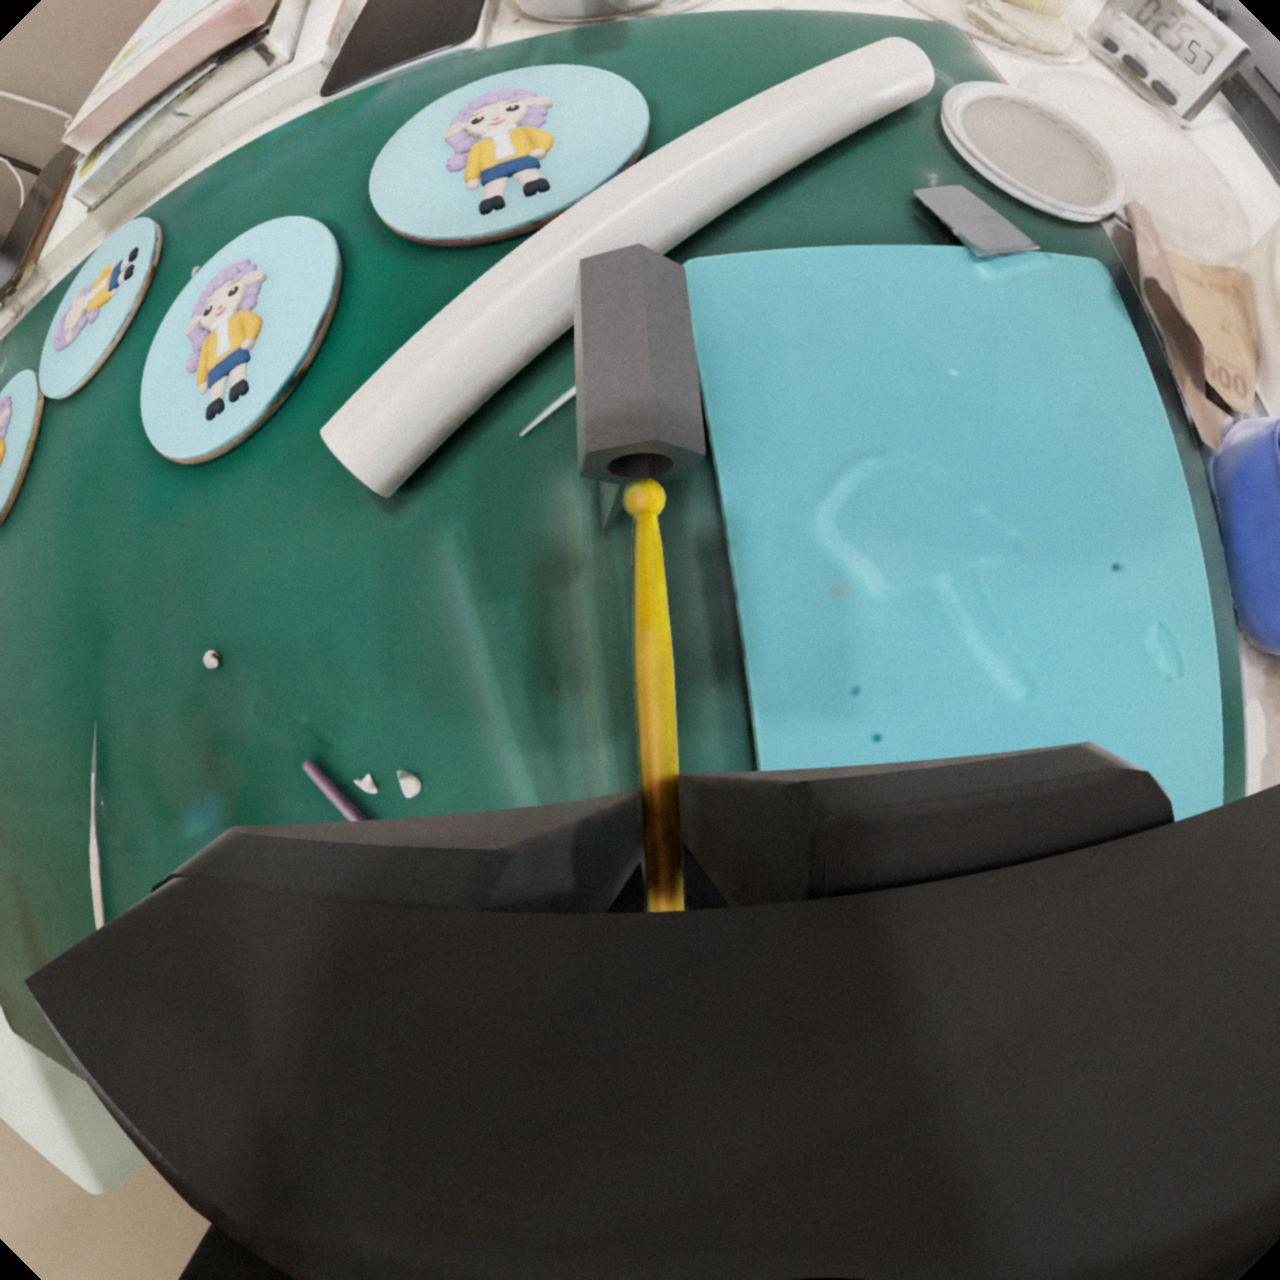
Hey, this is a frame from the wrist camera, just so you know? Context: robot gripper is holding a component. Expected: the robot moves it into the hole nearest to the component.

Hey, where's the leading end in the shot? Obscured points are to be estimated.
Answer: [642, 478]

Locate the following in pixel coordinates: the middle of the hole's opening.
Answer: [640, 465]

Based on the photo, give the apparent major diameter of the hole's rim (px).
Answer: 67 px

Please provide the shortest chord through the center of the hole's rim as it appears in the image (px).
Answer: 24 px

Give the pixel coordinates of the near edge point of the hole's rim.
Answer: [639, 453]

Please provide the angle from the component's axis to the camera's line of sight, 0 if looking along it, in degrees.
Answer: 73°

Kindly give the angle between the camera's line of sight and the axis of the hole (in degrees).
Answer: 69°

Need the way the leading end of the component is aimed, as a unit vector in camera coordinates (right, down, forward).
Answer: [-0.06, -1.00, 0.03]

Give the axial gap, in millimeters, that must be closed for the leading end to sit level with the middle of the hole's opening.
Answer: 1.6 mm

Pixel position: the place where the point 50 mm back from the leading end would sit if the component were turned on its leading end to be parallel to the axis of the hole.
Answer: [662, 783]

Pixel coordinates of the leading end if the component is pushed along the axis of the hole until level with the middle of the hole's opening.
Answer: [642, 468]

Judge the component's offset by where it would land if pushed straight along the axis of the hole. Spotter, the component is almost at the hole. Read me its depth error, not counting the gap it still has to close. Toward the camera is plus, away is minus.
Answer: -1.6 mm

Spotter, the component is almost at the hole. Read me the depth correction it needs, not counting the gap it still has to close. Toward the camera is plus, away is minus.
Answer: +1.6 mm

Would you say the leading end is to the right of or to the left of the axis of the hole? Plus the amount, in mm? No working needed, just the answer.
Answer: Right, 0.2 mm

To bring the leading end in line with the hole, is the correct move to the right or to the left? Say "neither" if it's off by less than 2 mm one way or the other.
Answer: neither

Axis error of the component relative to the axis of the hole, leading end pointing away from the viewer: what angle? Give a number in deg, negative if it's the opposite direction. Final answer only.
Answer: -3

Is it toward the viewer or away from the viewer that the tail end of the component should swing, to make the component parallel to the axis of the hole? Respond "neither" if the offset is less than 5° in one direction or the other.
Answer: neither

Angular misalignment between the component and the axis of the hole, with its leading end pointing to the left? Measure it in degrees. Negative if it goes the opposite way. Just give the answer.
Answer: 0
